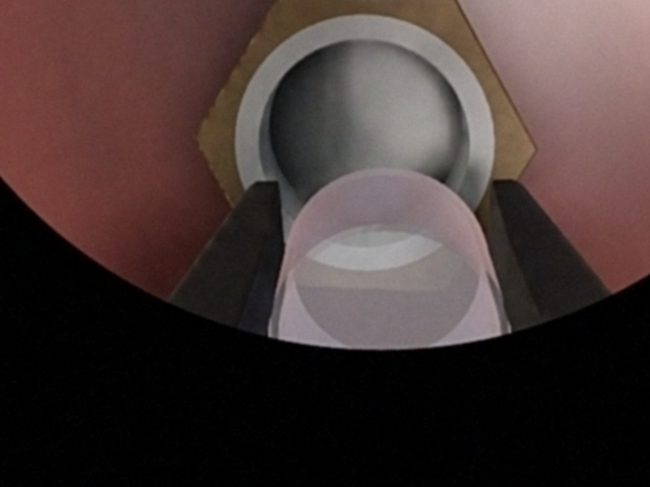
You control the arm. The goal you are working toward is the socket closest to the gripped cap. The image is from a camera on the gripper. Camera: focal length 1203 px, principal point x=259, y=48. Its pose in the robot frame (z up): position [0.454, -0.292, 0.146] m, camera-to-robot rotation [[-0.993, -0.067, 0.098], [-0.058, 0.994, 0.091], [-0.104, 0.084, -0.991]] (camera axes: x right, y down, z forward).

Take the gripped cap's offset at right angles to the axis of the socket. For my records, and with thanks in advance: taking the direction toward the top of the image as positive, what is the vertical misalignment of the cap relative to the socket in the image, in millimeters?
-13.7 mm
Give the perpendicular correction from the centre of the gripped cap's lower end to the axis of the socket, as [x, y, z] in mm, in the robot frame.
[3.9, -13.5, 0.0]
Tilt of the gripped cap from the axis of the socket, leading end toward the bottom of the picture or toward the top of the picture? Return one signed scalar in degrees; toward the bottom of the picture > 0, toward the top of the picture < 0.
-3.3
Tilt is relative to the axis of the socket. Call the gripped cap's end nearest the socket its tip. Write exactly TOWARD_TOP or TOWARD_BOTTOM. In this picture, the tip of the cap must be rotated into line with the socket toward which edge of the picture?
TOWARD_BOTTOM
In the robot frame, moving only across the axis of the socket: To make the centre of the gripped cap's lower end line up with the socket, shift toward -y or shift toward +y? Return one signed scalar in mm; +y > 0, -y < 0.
-13.5
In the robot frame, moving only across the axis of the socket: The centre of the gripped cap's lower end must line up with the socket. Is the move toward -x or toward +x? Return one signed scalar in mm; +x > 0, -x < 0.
3.9
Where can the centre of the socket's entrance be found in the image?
x=363, y=143
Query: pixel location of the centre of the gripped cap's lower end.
x=385, y=266
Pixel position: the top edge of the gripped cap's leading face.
x=386, y=167
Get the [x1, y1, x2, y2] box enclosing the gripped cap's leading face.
[285, 167, 488, 362]
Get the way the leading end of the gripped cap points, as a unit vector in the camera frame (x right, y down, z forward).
[0.09, -0.14, 0.99]
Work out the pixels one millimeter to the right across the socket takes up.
7.7
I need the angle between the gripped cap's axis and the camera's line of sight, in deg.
18.4
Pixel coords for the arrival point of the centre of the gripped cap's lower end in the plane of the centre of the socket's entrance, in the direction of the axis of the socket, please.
x=385, y=247
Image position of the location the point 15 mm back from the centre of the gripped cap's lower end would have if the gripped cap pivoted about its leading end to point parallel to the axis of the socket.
x=386, y=301
